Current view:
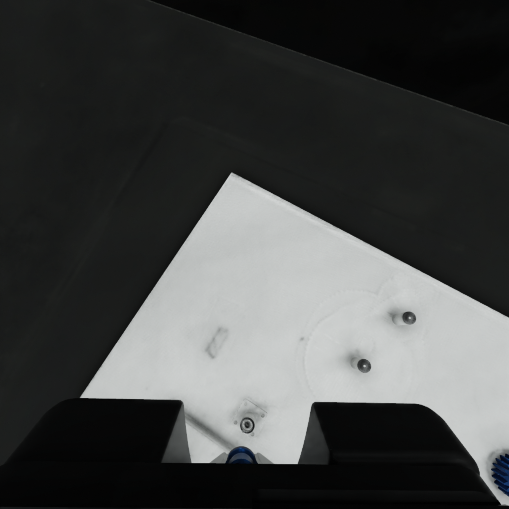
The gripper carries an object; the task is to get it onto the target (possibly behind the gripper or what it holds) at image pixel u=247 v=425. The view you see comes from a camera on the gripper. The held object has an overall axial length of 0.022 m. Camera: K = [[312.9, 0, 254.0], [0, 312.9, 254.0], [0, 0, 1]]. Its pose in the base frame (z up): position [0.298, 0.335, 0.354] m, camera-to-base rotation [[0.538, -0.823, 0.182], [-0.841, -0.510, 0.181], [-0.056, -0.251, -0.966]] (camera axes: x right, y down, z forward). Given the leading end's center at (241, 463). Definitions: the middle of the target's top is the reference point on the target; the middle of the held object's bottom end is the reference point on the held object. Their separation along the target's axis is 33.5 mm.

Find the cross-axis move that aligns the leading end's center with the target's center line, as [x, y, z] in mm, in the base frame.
[6.4, 3.8, 0.0]

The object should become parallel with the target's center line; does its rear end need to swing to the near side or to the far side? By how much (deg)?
Hard to tell from this view: probably between 18.0 degrees to the near side and 14.0 degrees to the far side. A closer look or another angle would help.

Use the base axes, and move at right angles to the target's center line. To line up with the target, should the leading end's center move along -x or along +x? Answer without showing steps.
+x

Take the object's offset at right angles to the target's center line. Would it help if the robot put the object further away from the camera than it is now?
No

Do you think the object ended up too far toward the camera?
No

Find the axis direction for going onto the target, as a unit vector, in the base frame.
[0.00, 0.00, -1.00]

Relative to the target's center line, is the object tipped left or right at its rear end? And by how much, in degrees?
Can't tell exactly from this view: somewhere between 14.0 degrees left and 19.0 degrees right. A closer look or another angle would help.

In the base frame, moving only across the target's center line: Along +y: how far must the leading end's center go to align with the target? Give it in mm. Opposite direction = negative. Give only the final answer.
3.8
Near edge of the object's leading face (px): (245, 446)
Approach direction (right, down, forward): [0.06, 0.25, 0.97]
